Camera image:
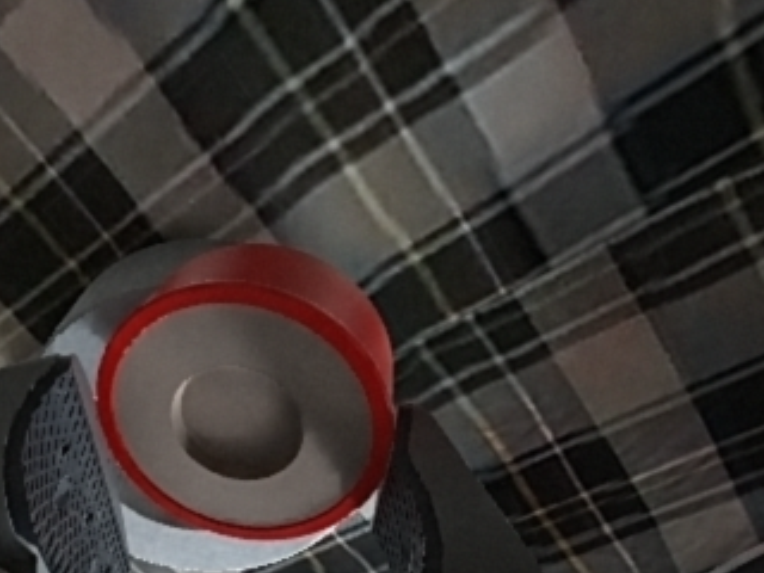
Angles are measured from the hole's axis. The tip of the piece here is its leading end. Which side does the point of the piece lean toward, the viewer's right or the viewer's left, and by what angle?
The viewer's right, 9.3°
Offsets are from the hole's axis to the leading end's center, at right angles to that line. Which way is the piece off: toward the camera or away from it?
Toward the camera, 29 mm.
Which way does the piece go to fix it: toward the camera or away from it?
Away from the camera, 29 mm.
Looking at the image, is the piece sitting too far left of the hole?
No
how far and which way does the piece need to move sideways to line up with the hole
13 mm left
